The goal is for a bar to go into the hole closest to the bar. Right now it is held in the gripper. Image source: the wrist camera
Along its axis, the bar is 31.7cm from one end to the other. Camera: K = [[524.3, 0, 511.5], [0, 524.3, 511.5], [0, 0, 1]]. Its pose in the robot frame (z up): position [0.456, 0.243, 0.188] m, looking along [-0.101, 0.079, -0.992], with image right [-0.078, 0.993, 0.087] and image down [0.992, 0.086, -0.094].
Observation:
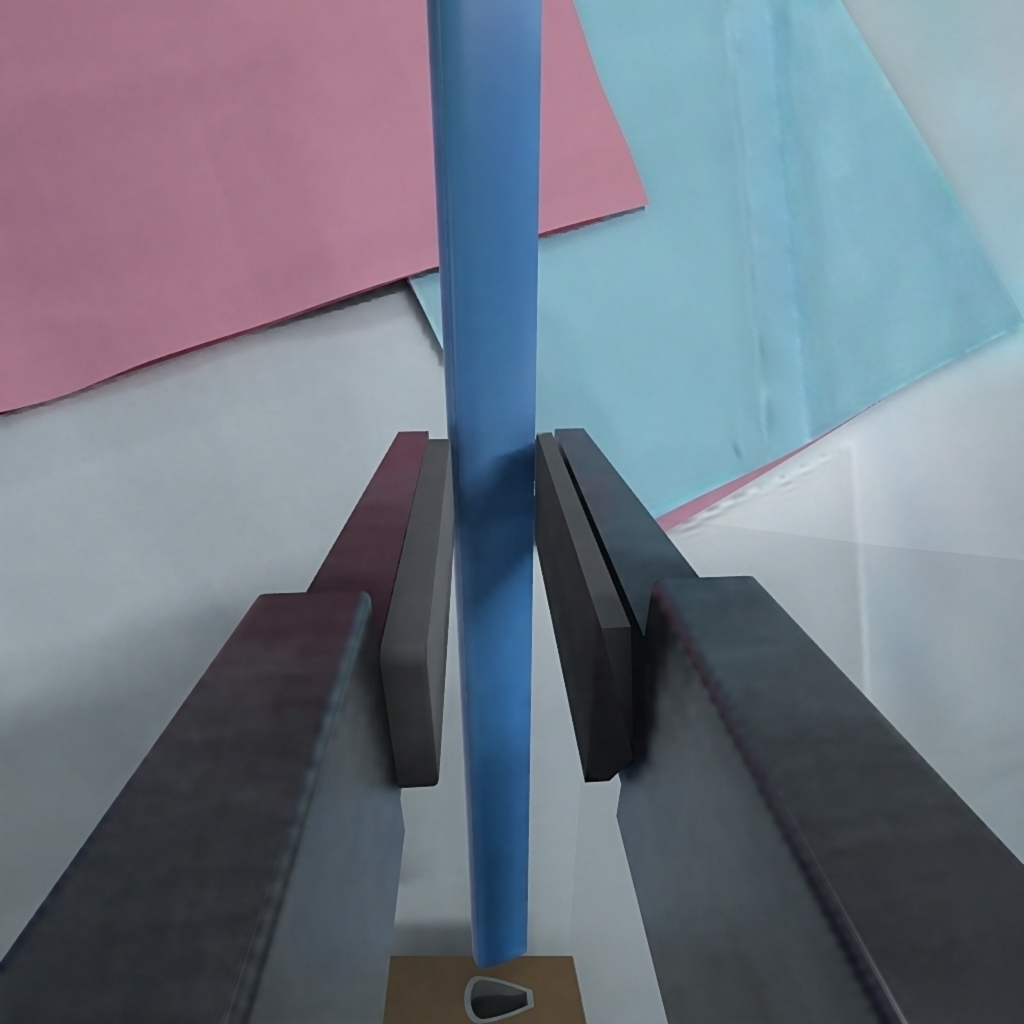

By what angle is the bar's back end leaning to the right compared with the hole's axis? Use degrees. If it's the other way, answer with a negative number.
-4
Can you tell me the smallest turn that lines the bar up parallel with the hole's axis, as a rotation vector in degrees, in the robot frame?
[-2, -13, -6]
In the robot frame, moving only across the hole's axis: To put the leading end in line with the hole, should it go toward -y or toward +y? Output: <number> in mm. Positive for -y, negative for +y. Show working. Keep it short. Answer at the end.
Move to the right ≈ 1.2 mm, along [0.04, 0.99, 0.15]
Move further from the camera ≈ 8.6 mm, along [-0.25, 0.15, -0.96]
y: 1.2 × 0.99 + 8.6 × 0.15 = 2.5 mm
=> -2.5
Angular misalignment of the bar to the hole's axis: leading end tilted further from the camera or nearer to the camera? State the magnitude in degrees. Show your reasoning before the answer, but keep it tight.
Leading end at [499, 948]
50 mm back along its center line: [497, 799]
If it were straight, that would be at [520, 759]
The difference has a component of 36.4 px nearer to the camera
At about 3.0 px/mm, that's 36.4 / 3.0 = 12.1 mm
Its back end leans asin(12.1 / 50) = 14° that way, so its leading end points further from the camera
=> further, 14 degrees
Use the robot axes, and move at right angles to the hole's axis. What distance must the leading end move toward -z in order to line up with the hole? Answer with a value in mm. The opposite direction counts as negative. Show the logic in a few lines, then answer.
Move to the right ≈ 1.2 mm, along [0.04, 0.99, 0.15]
Move further from the camera ≈ 8.6 mm, along [-0.25, 0.15, -0.96]
z: 1.2 × 0.15 + 8.6 × -0.96 = -8.1 mm
=> 8.1
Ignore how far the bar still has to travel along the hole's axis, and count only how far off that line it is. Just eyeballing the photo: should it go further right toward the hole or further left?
It should go further right.
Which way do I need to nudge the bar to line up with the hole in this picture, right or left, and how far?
Right, 1.2 mm
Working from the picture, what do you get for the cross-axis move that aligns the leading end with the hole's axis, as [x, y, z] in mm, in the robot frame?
[-2.1, 2.5, -8.1]
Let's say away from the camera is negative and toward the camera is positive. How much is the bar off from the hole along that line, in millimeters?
+8.6 mm
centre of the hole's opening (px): [498, 998]
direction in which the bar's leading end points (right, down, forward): [0.00, 0.93, 0.38]
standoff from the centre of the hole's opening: 24.9 mm
